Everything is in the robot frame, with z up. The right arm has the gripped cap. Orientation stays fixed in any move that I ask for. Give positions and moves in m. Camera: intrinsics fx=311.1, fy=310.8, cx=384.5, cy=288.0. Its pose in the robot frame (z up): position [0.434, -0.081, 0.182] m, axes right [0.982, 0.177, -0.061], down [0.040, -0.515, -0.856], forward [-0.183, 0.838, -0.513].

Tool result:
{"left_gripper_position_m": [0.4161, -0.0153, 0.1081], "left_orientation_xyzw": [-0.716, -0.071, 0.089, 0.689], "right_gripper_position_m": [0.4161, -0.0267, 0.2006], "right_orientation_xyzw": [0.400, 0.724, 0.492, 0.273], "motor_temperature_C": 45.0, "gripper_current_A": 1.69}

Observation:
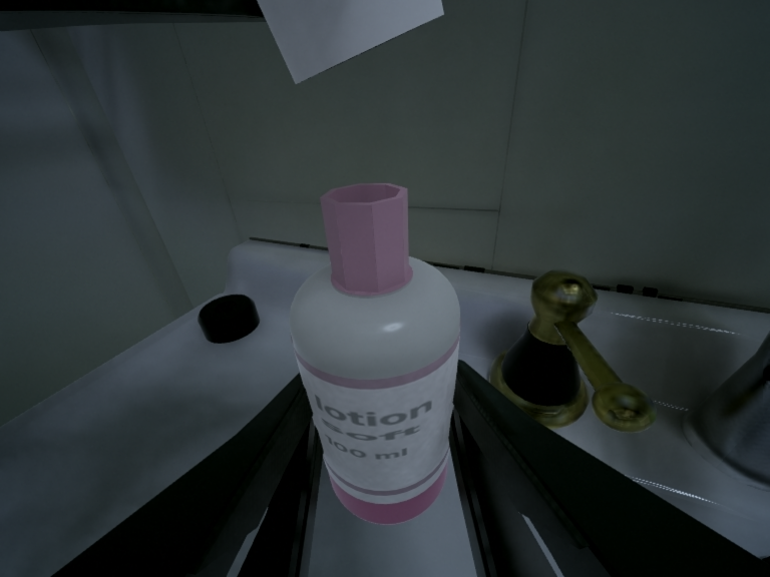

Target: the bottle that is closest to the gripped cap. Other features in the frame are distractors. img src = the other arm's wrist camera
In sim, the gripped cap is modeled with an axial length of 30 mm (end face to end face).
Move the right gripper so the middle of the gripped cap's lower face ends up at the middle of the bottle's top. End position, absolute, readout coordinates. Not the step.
[0.4116, -0.0192, 0.1777]
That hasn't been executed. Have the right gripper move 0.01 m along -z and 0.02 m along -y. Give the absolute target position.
[0.4161, -0.0467, 0.1906]
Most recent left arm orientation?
[-0.716, -0.071, 0.089, 0.689]
